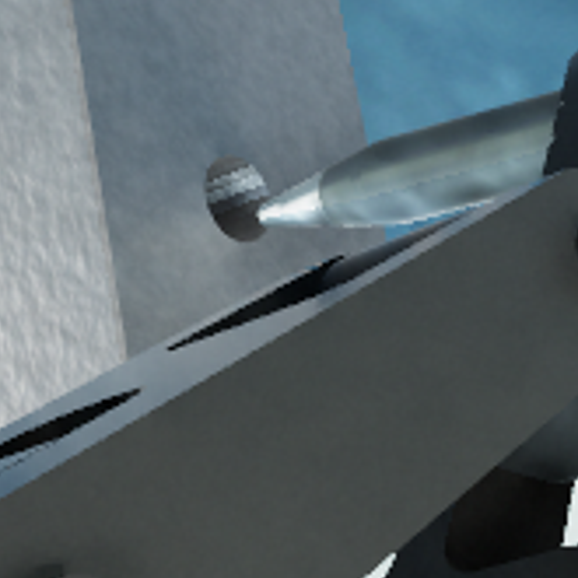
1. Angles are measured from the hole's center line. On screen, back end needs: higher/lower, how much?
Higher, 4°
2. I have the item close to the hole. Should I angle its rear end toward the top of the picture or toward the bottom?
Top
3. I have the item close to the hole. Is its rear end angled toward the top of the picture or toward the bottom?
Bottom
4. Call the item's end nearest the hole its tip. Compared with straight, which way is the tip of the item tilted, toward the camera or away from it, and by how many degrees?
Away from the camera, 8°
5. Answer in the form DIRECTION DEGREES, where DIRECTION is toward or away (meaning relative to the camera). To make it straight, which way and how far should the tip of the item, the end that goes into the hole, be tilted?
toward 8
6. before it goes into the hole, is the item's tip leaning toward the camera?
no
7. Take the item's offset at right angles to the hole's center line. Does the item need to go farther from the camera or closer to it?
Closer to the camera, by 2 mm.
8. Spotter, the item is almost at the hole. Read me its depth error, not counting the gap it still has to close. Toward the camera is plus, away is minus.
-2 mm
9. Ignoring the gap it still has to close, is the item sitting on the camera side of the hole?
No
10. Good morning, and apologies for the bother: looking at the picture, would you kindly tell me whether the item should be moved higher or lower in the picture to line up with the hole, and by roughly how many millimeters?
Higher, by 3 mm
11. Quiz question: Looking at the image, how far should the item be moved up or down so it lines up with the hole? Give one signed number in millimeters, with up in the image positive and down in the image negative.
+3 mm
